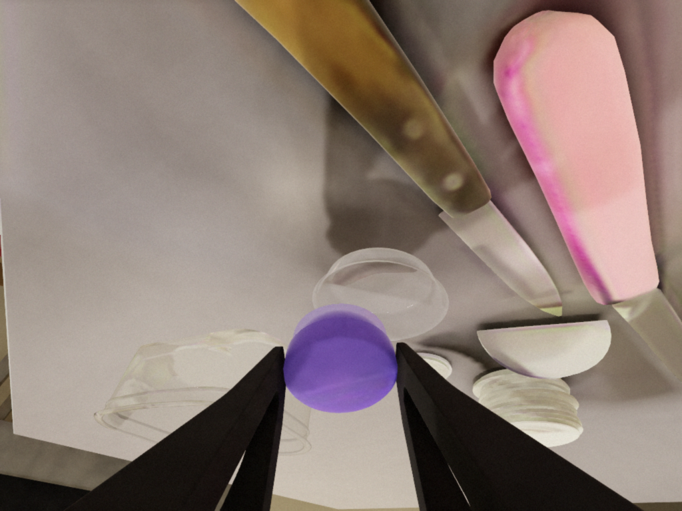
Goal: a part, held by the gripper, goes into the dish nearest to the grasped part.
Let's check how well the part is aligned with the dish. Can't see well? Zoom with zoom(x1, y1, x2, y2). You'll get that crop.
zoom(200, 190, 510, 500)
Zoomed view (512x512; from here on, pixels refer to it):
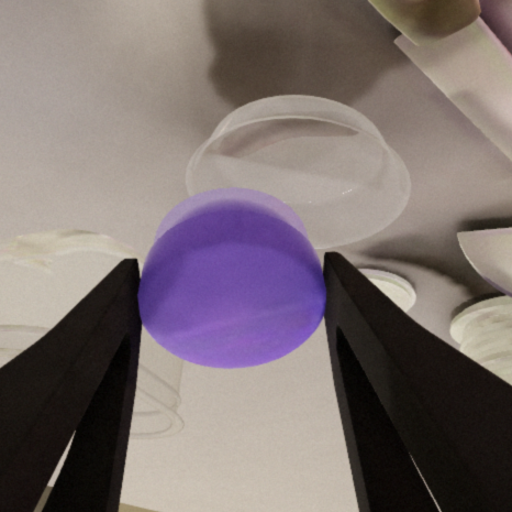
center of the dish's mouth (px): (294, 191)
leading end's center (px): (231, 249)
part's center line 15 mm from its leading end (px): (232, 298)
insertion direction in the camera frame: [0.11, -0.71, 0.70]
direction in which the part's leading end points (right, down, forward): [-0.02, -0.47, 0.88]
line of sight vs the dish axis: 54.3°
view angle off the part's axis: 43.5°
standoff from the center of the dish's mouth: 20.3 mm
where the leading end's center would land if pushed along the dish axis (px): (239, 181)
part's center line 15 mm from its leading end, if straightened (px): (224, 309)
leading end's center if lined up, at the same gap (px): (293, 259)

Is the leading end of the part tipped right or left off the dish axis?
left

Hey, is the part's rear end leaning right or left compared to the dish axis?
right

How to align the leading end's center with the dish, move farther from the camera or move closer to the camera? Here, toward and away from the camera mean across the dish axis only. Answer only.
farther

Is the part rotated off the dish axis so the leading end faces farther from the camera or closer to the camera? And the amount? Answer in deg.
farther, 17.4°

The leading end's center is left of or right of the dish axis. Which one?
left

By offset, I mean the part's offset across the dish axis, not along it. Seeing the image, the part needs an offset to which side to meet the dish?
The right
